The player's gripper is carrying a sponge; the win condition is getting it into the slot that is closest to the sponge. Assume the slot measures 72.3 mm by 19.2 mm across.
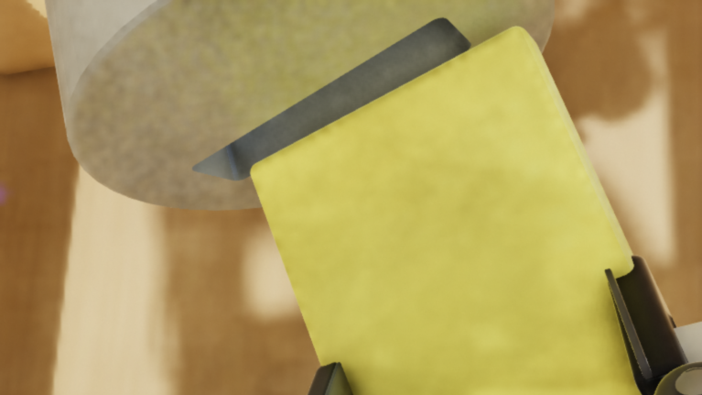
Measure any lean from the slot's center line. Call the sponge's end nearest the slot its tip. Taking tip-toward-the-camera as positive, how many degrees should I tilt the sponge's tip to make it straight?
-12 degrees

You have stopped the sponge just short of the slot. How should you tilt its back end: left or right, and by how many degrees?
Left, 3°

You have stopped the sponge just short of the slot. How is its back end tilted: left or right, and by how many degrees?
Right, 3°

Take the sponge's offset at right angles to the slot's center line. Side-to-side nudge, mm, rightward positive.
-13.4 mm

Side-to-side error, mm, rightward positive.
13.4 mm

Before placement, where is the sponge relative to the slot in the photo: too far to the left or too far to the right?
It's too far to the right.
